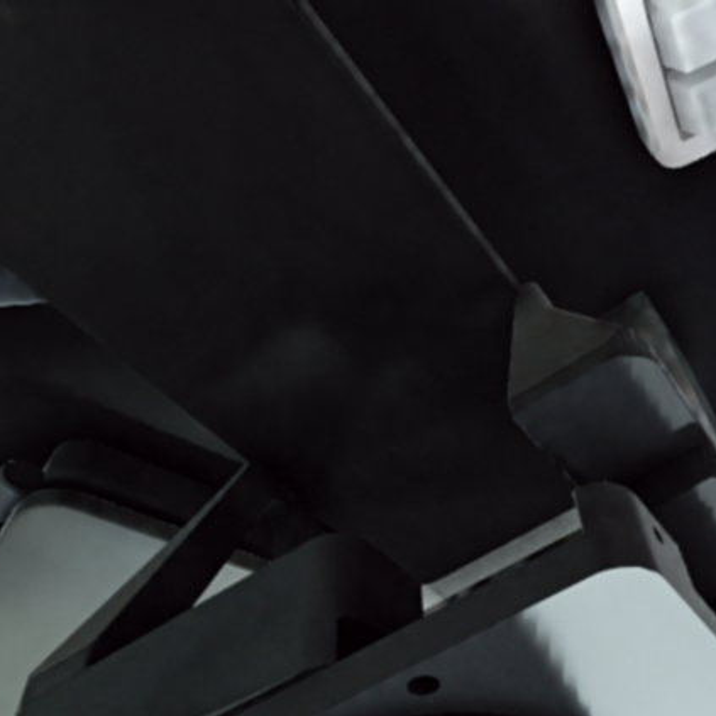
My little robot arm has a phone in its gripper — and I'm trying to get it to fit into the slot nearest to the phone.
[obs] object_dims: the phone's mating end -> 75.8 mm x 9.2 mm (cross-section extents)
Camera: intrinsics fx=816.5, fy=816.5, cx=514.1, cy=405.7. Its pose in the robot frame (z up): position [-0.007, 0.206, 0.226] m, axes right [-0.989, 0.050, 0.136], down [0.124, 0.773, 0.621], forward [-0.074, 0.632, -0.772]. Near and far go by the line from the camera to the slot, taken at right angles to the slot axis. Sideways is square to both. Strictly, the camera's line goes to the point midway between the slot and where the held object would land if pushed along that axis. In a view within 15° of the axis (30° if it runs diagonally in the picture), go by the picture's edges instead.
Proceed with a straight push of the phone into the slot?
Yes. It's lined up and straight, so slide it straight in.

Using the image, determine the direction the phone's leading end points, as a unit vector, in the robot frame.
[-0.49, 0.87, 0.01]

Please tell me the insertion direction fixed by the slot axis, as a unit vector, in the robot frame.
[-0.49, 0.87, 0.00]
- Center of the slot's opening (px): (534, 530)
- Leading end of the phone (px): (524, 522)
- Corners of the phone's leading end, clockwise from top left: (423, 564), (629, 452), (638, 476), (424, 589)
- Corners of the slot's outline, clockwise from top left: (413, 574), (657, 443), (672, 479), (415, 614)
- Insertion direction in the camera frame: [0.53, 0.61, 0.59]
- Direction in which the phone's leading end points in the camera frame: [0.53, 0.62, 0.58]
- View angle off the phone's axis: 48 degrees
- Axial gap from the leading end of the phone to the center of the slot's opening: 2.9 mm
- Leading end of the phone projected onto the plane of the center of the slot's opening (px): (530, 528)
